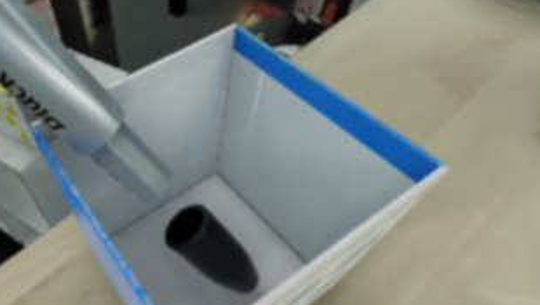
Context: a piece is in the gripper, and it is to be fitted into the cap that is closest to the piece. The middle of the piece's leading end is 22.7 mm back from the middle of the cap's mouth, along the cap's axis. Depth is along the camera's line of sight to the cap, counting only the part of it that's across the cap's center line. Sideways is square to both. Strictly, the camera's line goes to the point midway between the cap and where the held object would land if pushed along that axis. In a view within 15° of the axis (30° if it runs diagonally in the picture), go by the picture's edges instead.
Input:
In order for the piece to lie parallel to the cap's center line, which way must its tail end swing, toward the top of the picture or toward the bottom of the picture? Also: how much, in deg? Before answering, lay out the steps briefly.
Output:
Leading end at (155, 186)
50 mm back along its center line: (50, 86)
If it were straight, that would be at (50, 86)
The difference has a component of 0.0 px toward the top of the picture
At about 3.34 px/mm, that's 0.0 / 3.34 = 0.0 mm
Its tail end leans asin(0.0 / 50) = 0° that way
Answer: 0°
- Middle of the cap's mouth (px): (185, 225)
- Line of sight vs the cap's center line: 53°
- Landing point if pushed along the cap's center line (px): (190, 220)
